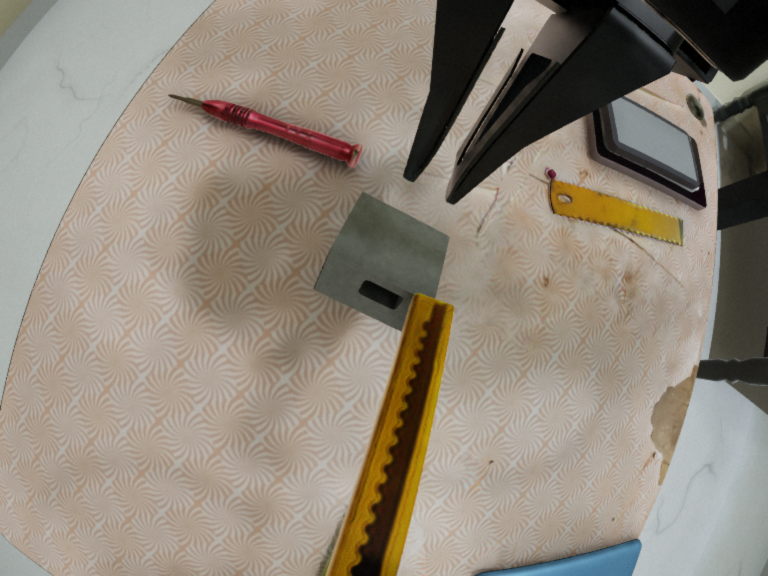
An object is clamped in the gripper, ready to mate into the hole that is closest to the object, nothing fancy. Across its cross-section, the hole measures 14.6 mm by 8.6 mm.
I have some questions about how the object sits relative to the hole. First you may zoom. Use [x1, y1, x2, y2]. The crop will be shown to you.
[310, 220, 540, 450]
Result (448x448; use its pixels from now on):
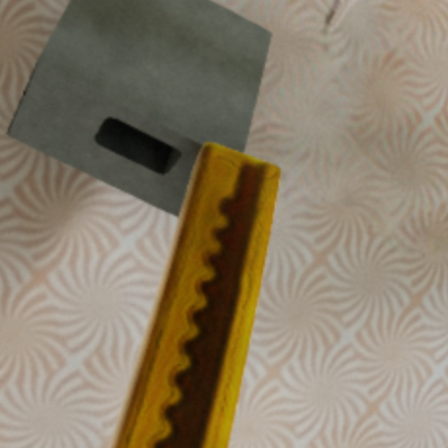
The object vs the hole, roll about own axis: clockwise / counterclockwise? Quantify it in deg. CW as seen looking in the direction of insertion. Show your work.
Across its leading end, its midline runs from (199, 151) to (276, 179)
Matched to the hole, that would run from (202, 146) to (273, 183)
So it's rolled about 10° counterclockwise
Answer: 10° counterclockwise
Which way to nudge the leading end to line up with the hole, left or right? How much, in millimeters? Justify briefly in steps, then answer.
Leading end at (238, 165), hole at (137, 146)
Gap along the axis ≈ 1.5 mm
Pushed straight in, it lands at (239, 158)
Its miss has a component of 101.7 px right
Scale that way ≈ 5.85 px/mm
Offset = 101.7 / 5.85 = 17.4 mm
Answer: 17.4 mm left
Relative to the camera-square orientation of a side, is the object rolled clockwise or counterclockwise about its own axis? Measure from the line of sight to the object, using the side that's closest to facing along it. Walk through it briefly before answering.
Across its leading end, its midline runs from (199, 151) to (276, 179)
Square to the camera, that would run from (197, 156) to (278, 174)
So it's rolled about 10° clockwise
Answer: clockwise
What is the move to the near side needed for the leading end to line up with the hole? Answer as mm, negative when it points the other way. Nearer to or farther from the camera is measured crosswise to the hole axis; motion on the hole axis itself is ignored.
-5.2
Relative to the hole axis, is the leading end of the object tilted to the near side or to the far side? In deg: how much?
5° to the far side
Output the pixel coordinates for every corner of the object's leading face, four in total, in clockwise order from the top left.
(206, 135), (285, 164), (268, 193), (192, 166)
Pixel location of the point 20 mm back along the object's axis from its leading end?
(216, 258)
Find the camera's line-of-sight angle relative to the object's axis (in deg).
45
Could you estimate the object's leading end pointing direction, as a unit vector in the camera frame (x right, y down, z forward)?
[0.25, -0.66, 0.71]
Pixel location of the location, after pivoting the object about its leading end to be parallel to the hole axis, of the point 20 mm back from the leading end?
(212, 264)
